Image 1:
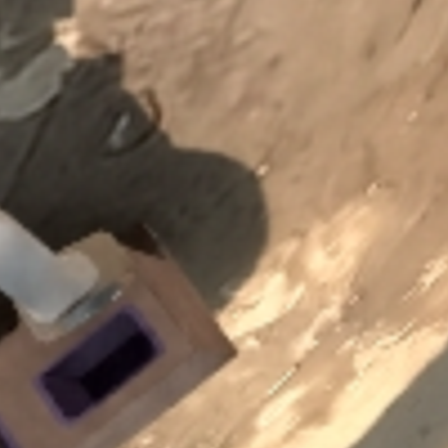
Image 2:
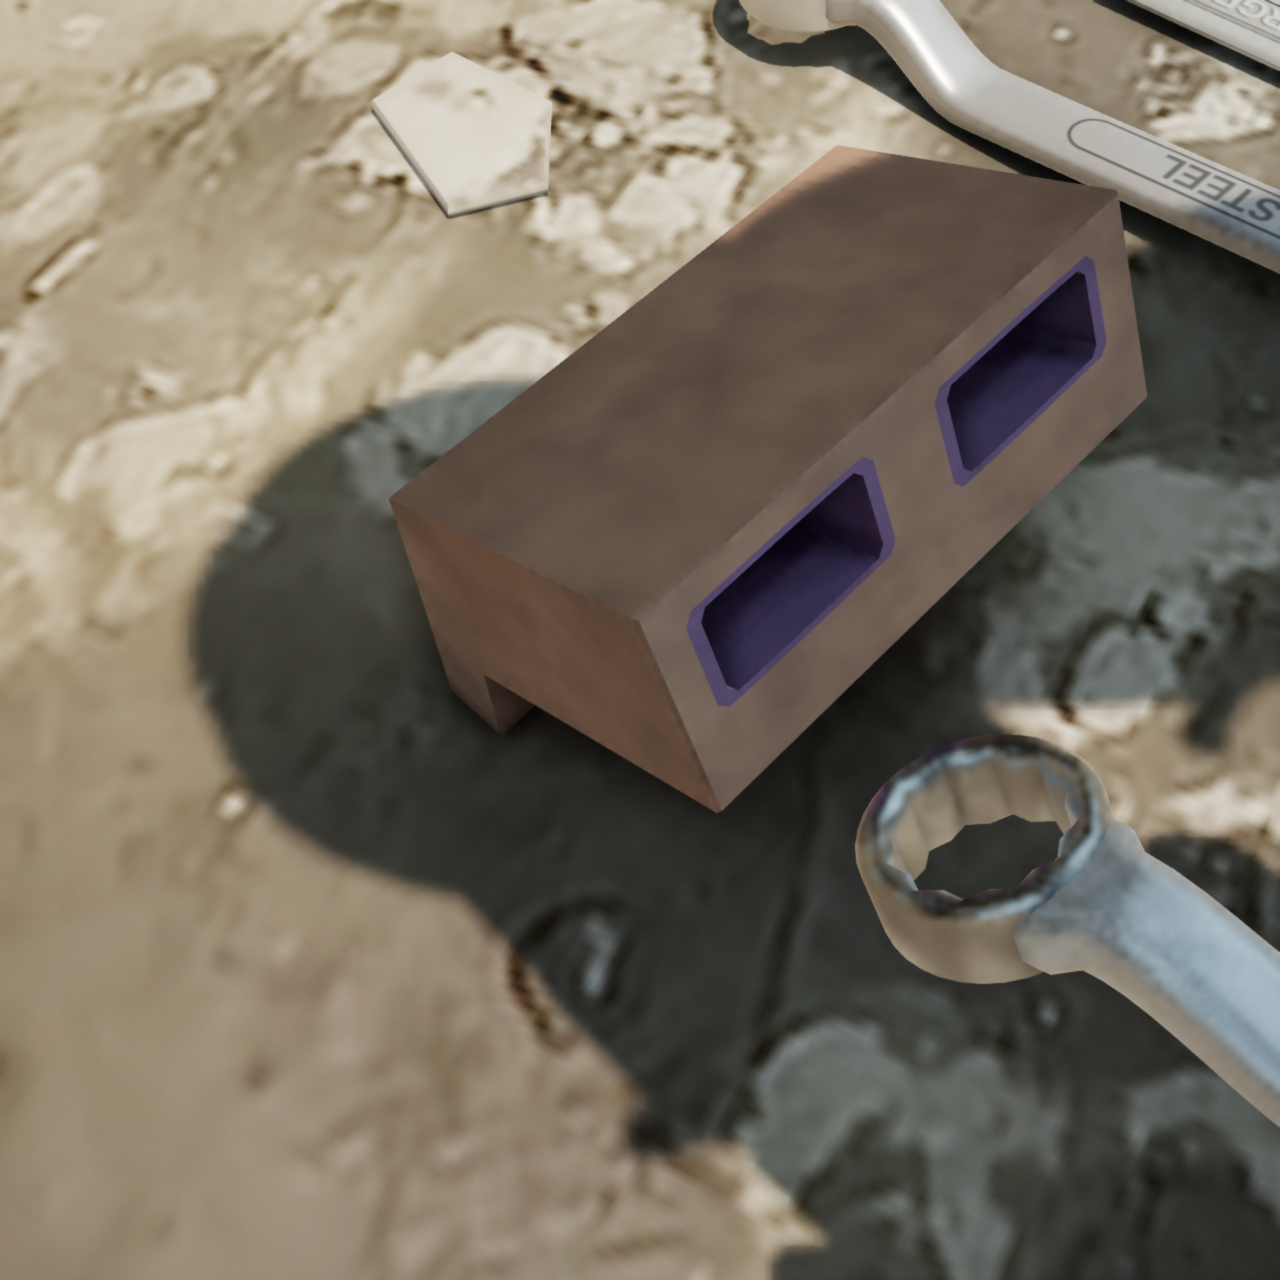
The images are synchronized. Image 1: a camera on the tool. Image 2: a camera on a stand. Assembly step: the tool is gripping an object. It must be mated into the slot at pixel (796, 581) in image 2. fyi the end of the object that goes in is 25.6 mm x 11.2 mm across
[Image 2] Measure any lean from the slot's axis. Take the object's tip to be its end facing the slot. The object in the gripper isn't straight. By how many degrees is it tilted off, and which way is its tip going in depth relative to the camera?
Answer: 4°, tip away from the camera

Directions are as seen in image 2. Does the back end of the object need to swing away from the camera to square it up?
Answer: Yes

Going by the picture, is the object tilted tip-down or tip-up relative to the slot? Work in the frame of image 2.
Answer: tip-down

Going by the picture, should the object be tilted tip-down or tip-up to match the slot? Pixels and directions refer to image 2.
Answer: tip-up

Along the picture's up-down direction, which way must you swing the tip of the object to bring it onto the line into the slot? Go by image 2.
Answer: Upward

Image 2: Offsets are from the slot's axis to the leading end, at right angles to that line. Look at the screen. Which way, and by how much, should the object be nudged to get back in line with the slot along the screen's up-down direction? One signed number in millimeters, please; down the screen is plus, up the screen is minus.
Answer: -18.5 mm

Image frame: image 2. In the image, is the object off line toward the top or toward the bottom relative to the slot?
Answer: Toward the bottom
